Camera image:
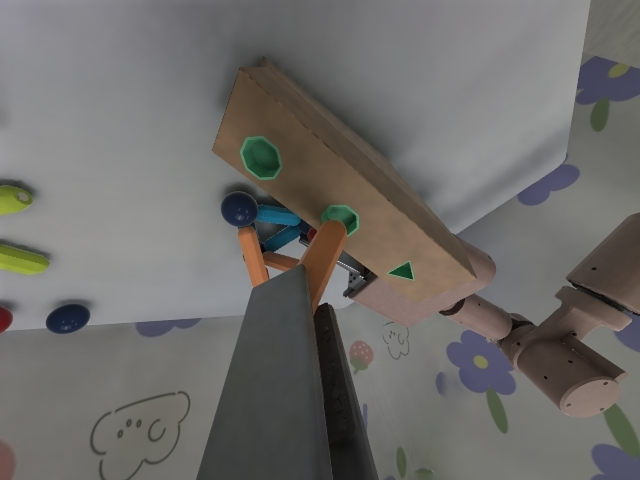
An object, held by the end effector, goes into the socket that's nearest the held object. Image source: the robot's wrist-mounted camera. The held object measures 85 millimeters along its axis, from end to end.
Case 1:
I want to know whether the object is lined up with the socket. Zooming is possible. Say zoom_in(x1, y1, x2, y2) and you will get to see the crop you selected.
zoom_in(270, 180, 400, 310)
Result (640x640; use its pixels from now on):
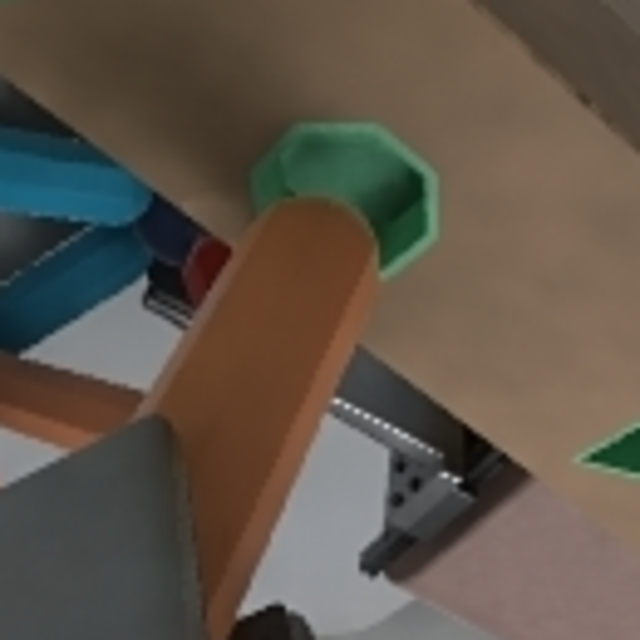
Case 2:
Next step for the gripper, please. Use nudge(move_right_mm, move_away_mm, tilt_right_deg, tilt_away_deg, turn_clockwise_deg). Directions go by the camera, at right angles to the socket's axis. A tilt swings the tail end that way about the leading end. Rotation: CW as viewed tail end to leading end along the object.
nudge(1.0, -2.2, 8, -5, 0)
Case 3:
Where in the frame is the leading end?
(329, 227)
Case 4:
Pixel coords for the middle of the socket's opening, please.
(344, 205)
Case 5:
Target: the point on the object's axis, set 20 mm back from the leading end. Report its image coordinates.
(276, 328)
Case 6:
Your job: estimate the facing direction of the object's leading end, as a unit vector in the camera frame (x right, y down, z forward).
[0.36, -0.64, 0.68]
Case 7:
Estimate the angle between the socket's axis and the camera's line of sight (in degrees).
35
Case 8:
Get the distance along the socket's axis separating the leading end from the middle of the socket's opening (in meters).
0.0027
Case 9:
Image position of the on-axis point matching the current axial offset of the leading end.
(340, 216)
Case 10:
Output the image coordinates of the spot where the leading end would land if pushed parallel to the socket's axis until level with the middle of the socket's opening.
(332, 216)
